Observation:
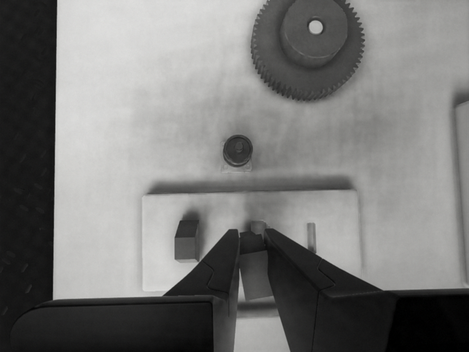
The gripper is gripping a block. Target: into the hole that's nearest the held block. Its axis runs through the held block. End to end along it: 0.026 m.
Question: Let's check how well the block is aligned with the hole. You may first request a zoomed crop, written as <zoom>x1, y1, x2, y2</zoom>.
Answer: <zoom>200, 200, 300, 300</zoom>
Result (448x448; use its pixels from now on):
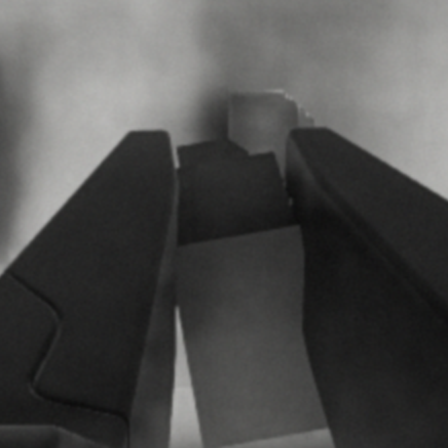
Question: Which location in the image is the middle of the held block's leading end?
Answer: x=221, y=206
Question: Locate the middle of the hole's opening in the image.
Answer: x=270, y=169
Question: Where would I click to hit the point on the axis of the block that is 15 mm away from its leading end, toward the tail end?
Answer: x=236, y=275
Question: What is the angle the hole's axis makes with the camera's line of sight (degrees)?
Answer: 14.0
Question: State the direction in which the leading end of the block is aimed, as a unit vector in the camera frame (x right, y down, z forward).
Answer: [-0.04, -0.19, 0.98]
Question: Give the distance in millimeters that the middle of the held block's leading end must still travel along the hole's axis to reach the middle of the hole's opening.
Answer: Hard to tell when looking along the axis: probably 0 to 14 mm. A side view would help.
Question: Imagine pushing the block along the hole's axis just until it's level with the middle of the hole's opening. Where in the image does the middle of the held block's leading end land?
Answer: x=219, y=201
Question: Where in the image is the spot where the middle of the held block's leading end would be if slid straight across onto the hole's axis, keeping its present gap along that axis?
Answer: x=273, y=173
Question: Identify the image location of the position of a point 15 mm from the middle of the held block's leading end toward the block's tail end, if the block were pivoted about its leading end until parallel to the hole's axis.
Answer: x=236, y=241
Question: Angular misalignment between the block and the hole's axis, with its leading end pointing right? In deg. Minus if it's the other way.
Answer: -0.2
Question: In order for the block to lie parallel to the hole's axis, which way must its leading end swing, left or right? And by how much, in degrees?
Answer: 0.2 deg right
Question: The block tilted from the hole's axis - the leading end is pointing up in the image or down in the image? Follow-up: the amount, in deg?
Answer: 13.7 deg up
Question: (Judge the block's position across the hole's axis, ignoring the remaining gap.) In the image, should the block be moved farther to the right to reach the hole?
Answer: Yes
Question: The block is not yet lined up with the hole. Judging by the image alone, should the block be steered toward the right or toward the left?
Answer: Toward the right
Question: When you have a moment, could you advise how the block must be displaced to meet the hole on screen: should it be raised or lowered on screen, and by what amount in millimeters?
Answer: Raised, 3.7 mm
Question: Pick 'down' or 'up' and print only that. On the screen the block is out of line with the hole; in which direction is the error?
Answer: down
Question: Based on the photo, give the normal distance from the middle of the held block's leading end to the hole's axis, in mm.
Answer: 7.0
